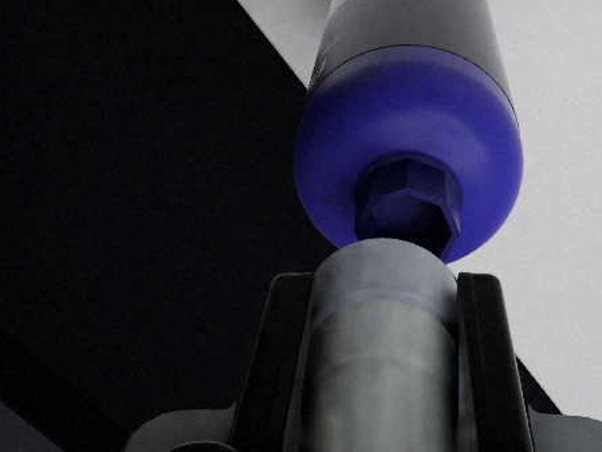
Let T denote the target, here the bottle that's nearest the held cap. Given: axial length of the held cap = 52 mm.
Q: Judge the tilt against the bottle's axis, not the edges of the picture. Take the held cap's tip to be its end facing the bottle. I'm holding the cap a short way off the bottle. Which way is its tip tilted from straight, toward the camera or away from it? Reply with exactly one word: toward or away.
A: away

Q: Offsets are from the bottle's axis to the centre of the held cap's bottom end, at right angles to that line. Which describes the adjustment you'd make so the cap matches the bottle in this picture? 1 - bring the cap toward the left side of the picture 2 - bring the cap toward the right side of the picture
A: 2

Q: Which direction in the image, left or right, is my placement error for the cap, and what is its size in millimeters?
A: Left, 4 mm
